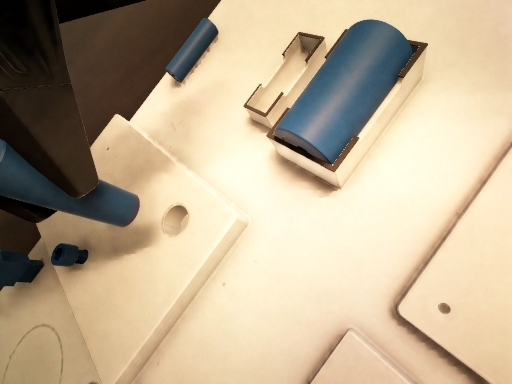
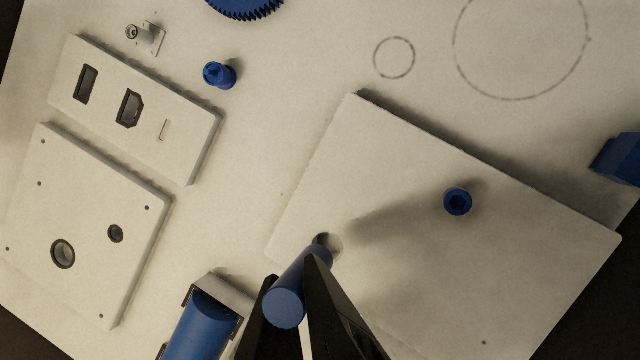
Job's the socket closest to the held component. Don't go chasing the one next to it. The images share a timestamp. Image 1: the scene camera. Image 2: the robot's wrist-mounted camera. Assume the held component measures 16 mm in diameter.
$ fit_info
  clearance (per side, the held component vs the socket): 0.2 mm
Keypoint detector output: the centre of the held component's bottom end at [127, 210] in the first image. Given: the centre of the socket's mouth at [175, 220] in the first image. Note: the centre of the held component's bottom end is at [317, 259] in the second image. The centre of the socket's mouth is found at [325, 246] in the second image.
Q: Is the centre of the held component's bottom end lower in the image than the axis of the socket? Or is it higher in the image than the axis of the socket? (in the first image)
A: lower
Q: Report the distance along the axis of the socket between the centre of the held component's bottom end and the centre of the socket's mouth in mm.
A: 28.6 mm
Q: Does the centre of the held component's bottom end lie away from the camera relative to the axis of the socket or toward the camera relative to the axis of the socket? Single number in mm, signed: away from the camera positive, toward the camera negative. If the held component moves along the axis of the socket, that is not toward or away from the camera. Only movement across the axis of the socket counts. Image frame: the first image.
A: 1.5
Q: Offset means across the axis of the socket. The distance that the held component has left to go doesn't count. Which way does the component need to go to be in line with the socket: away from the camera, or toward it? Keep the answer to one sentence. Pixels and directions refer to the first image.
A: It needs to go toward the camera.
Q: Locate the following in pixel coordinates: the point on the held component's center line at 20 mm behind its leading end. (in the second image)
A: [305, 275]
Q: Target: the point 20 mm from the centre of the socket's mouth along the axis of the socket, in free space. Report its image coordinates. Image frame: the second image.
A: [317, 258]
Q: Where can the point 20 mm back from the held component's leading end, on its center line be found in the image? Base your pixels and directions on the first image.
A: [83, 195]
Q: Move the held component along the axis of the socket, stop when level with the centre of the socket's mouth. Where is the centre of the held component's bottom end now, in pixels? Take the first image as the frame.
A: [171, 224]
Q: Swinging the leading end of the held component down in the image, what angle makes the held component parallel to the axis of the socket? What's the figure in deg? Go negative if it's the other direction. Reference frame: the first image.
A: -1
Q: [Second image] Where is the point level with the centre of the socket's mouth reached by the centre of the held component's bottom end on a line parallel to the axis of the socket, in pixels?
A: [329, 242]
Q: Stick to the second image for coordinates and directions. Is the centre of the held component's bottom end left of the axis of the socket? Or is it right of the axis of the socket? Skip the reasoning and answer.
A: right
